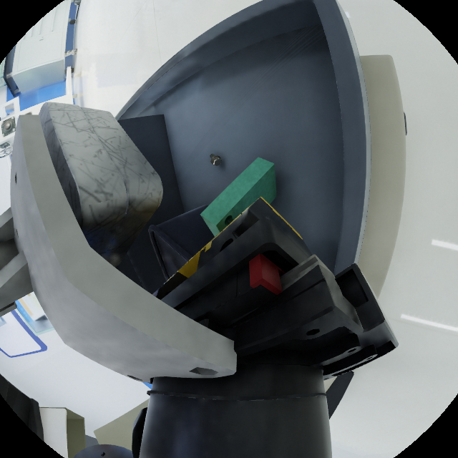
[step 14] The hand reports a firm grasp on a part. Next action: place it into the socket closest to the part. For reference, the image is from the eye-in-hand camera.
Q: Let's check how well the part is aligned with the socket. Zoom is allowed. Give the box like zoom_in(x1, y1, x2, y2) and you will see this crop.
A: zoom_in(180, 160, 280, 260)
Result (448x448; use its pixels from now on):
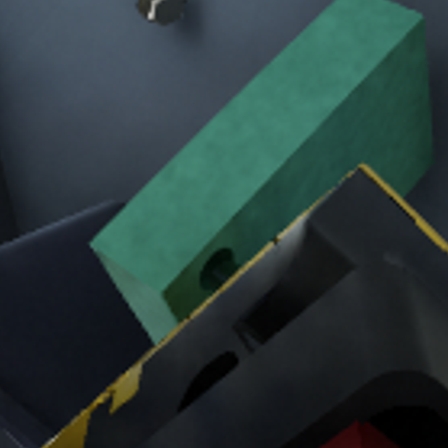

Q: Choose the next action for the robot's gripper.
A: Tilt the part's back end 10 degrees farther from the camera, pivoting on its leading end. Shift the part 1.8 mm closer to the camera. Then slide it straight in.
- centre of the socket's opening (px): (217, 269)
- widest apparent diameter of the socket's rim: 50 px
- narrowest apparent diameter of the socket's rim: 25 px
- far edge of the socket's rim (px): (227, 276)
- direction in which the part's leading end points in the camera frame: [-0.63, -0.46, 0.63]
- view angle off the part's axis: 50 degrees

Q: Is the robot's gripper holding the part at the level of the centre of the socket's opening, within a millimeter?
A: yes
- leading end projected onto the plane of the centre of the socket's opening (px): (220, 274)
